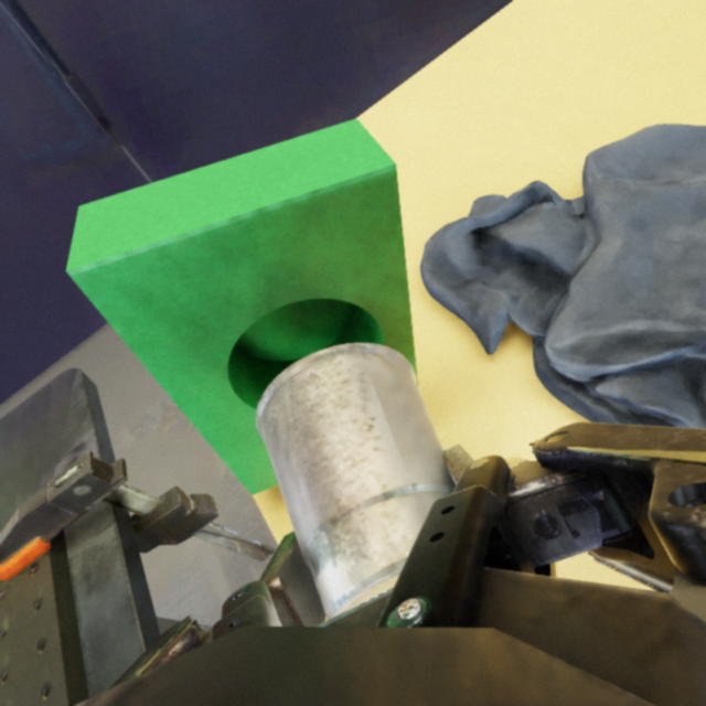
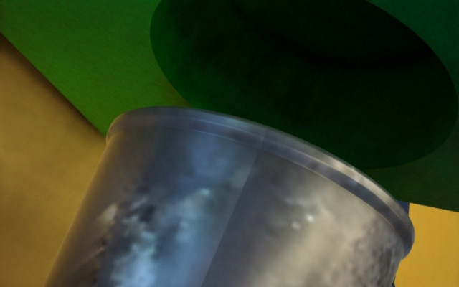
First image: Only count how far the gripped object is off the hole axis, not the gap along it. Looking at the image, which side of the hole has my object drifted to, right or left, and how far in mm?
Right, 6 mm
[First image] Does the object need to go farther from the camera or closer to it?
Closer to the camera, by 2 mm.
